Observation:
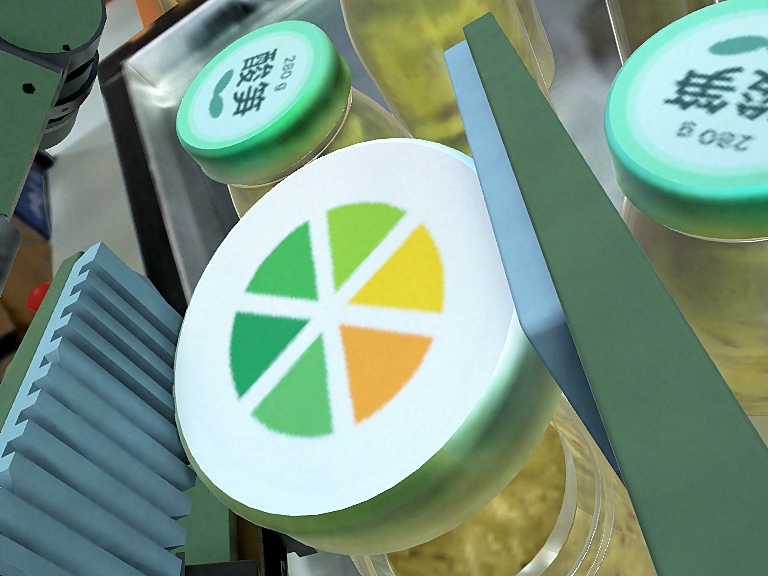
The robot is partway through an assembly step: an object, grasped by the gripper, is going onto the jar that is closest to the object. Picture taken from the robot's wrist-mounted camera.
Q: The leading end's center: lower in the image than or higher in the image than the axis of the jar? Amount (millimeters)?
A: 4.3 mm higher
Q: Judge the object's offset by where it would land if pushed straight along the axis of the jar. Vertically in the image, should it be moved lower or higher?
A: Lower
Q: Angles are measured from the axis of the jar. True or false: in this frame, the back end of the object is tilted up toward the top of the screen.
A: False
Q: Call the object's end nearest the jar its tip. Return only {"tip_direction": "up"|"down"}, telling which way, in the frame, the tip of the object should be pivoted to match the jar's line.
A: {"tip_direction": "down"}
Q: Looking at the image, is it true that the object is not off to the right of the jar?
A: No
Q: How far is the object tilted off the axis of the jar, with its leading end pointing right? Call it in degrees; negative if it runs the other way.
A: 4
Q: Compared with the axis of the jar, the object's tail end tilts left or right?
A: left
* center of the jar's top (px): (451, 475)
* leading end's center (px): (381, 349)
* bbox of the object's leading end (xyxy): [227, 181, 575, 556]
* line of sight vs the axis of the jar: 29 degrees
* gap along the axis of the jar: 35.9 mm
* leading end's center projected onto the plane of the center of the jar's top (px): (473, 446)
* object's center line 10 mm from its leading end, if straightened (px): (345, 312)
